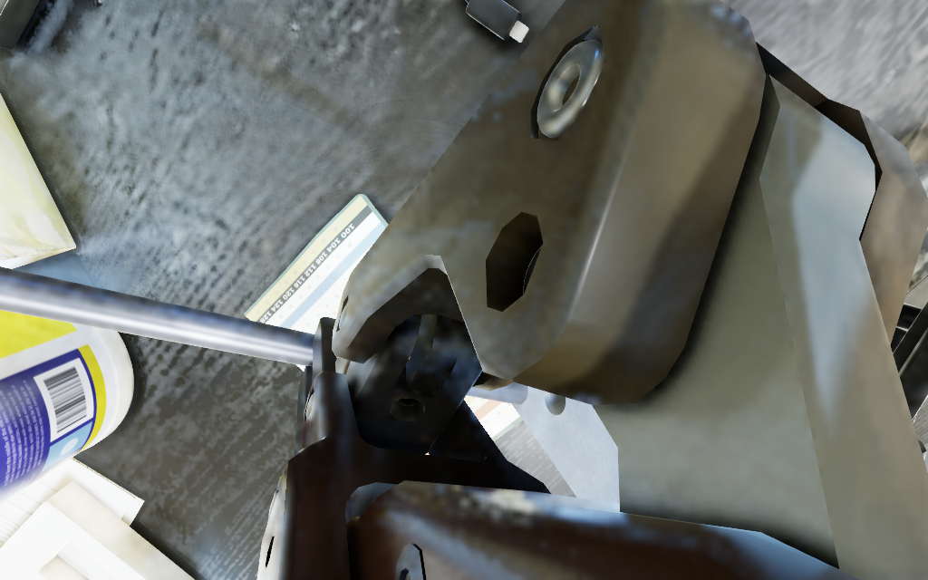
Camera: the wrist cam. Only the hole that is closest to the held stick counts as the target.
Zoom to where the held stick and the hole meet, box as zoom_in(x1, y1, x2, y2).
zoom_in(500, 350, 600, 450)
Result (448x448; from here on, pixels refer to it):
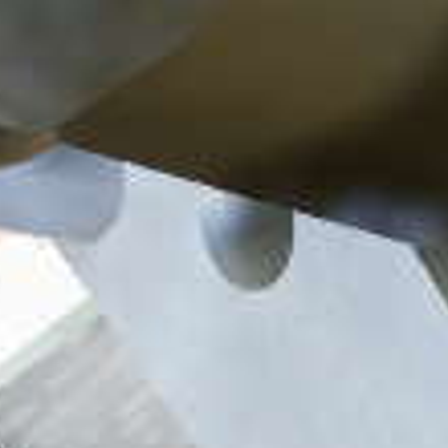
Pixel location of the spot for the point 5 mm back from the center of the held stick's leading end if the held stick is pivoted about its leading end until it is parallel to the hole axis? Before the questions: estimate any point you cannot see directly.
(38, 192)
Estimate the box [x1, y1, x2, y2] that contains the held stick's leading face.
[63, 131, 132, 247]
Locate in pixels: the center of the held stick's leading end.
(97, 188)
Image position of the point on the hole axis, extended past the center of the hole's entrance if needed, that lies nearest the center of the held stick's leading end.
(83, 229)
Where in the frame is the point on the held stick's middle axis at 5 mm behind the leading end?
(39, 177)
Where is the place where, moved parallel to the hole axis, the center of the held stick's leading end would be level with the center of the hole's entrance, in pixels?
(259, 178)
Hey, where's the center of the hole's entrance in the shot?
(245, 217)
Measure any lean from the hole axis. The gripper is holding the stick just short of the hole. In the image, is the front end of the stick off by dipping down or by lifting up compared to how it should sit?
down
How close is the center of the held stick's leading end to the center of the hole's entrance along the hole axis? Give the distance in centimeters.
1.5 cm
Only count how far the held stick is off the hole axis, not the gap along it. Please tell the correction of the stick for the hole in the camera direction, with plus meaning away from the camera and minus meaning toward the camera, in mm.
+2 mm
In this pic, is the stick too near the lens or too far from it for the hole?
Too near
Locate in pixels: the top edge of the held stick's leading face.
(101, 130)
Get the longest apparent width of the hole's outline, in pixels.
149 px
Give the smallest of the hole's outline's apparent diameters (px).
93 px
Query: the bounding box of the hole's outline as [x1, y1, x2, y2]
[199, 144, 294, 291]
